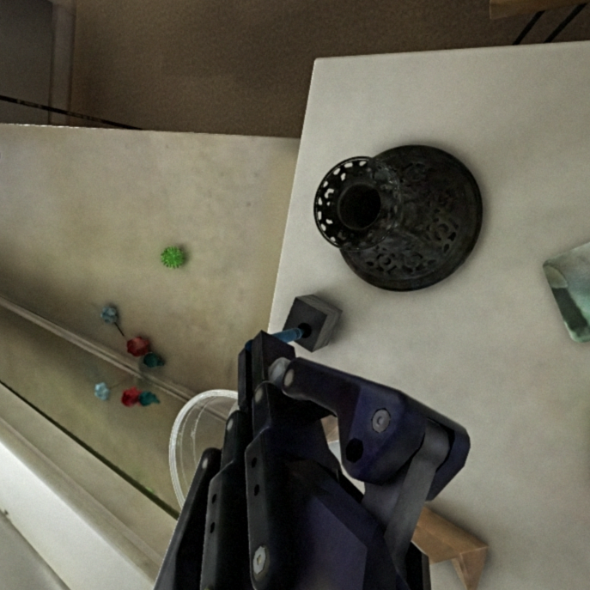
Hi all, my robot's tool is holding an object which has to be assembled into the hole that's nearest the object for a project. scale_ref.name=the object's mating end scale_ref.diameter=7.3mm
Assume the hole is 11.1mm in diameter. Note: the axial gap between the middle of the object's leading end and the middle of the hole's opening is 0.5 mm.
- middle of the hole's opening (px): [304, 330]
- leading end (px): [302, 331]
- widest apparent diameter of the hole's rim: 16 px
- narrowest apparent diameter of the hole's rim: 14 px
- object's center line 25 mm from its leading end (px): [289, 335]
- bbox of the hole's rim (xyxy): [297, 322, 311, 338]
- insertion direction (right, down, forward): [0.50, -0.07, 0.86]
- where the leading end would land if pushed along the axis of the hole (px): [302, 331]
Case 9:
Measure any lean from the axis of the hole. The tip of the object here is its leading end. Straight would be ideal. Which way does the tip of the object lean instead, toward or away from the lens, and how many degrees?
Away from the lens, 11.3°
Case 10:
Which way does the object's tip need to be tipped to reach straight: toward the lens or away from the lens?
Toward the lens, by 11.3°.
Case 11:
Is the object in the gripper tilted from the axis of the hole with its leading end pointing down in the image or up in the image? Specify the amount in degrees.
0.5° down
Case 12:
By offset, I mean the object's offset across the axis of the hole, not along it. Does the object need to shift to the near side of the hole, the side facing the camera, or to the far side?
near
